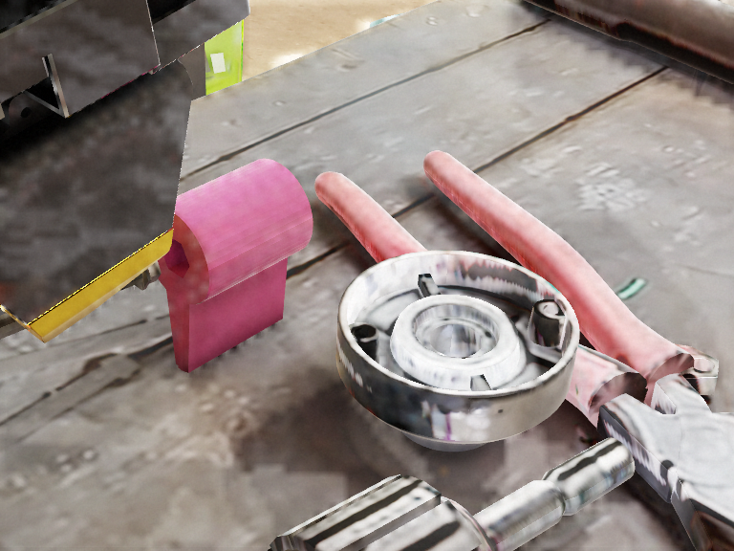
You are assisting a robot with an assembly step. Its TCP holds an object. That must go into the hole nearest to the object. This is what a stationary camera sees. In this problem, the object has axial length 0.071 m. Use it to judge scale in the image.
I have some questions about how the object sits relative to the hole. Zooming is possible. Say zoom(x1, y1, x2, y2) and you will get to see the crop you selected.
zoom(120, 210, 220, 310)
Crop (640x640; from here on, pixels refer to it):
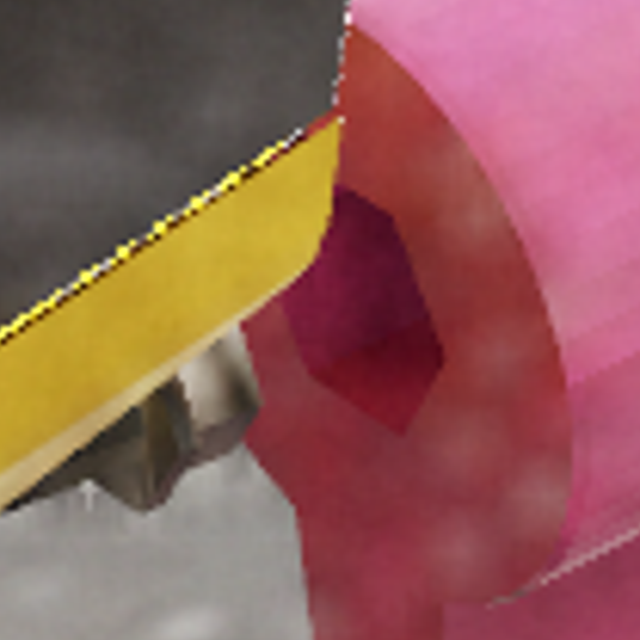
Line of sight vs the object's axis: 58 deg

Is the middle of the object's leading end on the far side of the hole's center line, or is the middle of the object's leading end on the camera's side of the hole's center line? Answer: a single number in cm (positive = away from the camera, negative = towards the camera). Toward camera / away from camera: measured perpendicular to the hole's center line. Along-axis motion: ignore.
+0.05
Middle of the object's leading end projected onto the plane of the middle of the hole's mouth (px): (342, 297)
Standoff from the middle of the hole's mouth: 0.66 cm
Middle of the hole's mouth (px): (349, 296)
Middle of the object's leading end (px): (204, 364)

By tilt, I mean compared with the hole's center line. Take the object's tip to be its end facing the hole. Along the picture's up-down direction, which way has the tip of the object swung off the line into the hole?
Downward
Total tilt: 5 deg
